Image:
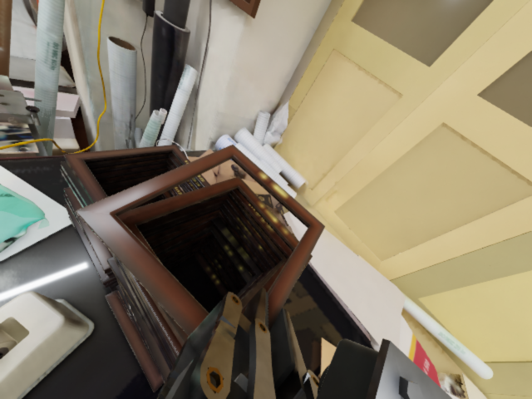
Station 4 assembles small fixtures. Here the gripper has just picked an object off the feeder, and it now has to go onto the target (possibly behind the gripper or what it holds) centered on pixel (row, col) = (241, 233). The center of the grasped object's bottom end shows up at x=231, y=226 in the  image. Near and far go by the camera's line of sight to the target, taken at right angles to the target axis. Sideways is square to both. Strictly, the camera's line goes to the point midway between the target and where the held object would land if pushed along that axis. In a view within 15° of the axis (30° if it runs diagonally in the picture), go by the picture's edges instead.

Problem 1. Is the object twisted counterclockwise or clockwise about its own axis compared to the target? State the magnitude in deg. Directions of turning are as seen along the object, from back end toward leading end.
8° counterclockwise
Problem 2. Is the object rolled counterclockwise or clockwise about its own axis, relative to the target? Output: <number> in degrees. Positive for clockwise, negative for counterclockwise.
-8
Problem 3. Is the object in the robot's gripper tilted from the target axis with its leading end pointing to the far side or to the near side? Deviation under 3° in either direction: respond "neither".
far side
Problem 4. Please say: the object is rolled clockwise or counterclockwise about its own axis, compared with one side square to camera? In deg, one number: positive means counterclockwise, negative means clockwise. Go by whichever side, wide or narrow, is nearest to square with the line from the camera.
-17
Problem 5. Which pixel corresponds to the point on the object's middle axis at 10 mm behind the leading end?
x=233, y=222
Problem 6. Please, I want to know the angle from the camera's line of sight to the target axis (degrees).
34
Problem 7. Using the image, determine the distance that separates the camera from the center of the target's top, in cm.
21.9 cm
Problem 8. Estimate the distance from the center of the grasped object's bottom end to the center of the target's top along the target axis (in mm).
23.2
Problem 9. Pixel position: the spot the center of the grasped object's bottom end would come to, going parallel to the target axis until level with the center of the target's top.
x=225, y=236
